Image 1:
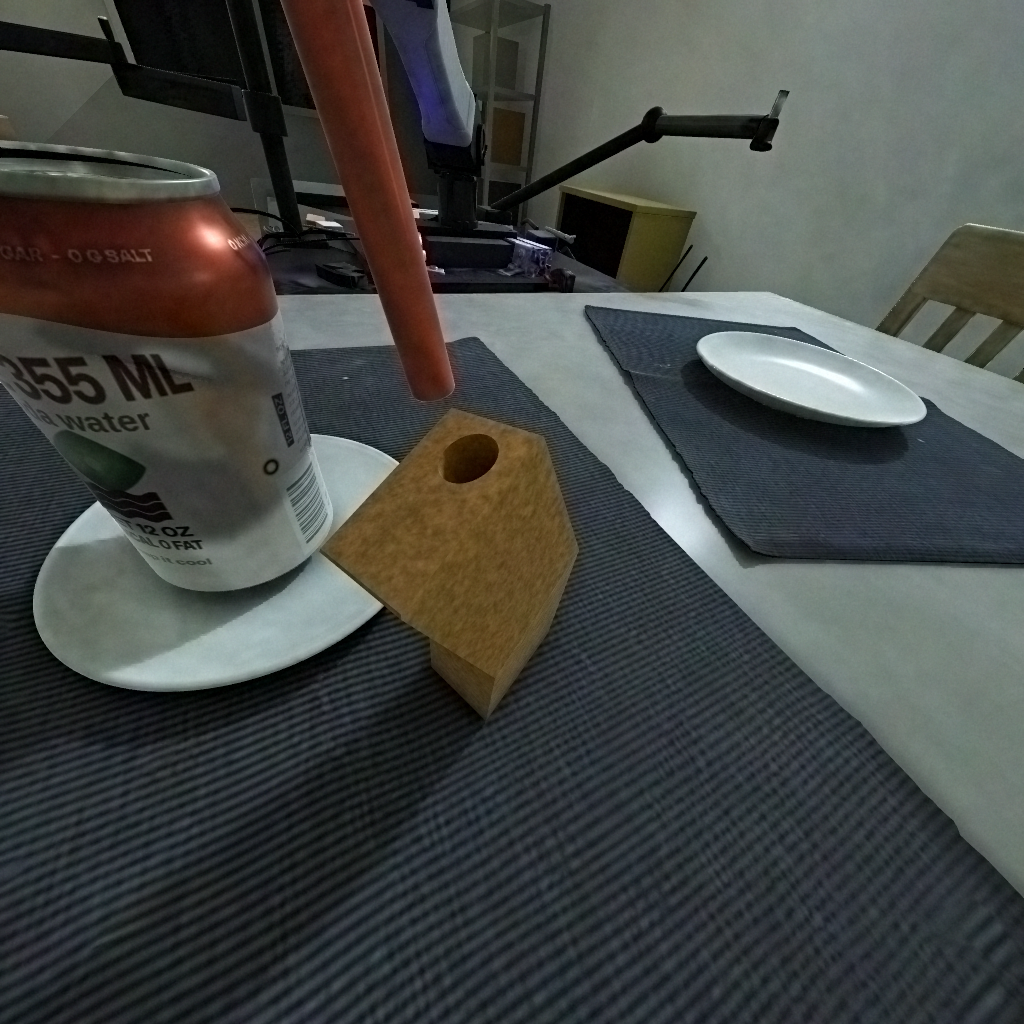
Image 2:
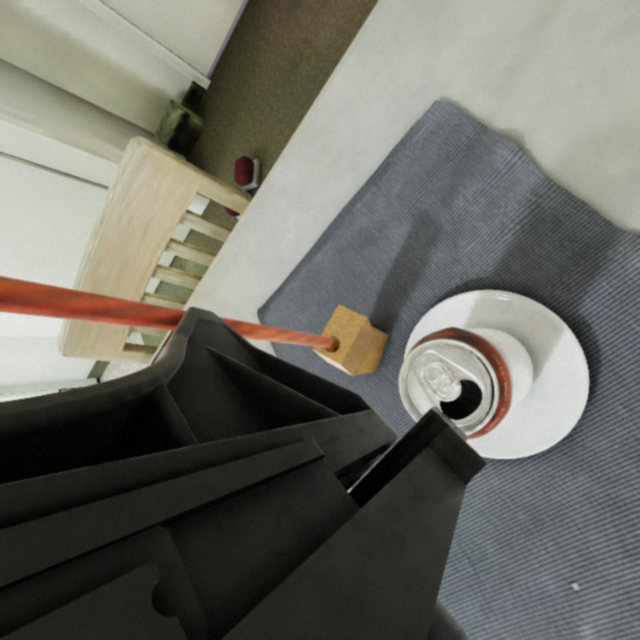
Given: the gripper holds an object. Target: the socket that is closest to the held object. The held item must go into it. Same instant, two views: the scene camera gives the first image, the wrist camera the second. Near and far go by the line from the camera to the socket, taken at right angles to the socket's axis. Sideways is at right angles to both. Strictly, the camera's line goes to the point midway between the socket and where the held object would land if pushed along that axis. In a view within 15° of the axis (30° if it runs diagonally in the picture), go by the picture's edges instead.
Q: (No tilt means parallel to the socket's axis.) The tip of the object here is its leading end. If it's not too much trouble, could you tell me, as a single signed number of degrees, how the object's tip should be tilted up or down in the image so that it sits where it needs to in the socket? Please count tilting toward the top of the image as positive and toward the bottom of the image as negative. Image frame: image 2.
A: -11°
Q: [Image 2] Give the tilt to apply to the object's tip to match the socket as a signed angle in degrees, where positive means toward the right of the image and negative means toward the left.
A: -8°
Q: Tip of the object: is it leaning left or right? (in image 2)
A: Right.
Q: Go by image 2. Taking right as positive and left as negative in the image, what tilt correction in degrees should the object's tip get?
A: -8°
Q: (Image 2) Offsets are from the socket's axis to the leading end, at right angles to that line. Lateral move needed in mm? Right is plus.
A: -1.0 mm
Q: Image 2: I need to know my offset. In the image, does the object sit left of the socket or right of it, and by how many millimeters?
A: Right of it, 1.0 mm
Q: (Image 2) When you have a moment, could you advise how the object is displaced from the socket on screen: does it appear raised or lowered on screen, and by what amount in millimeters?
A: Lowered, 2.9 mm
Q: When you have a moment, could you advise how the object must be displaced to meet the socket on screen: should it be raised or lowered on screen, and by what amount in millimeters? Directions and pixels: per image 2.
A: Raised, 2.9 mm
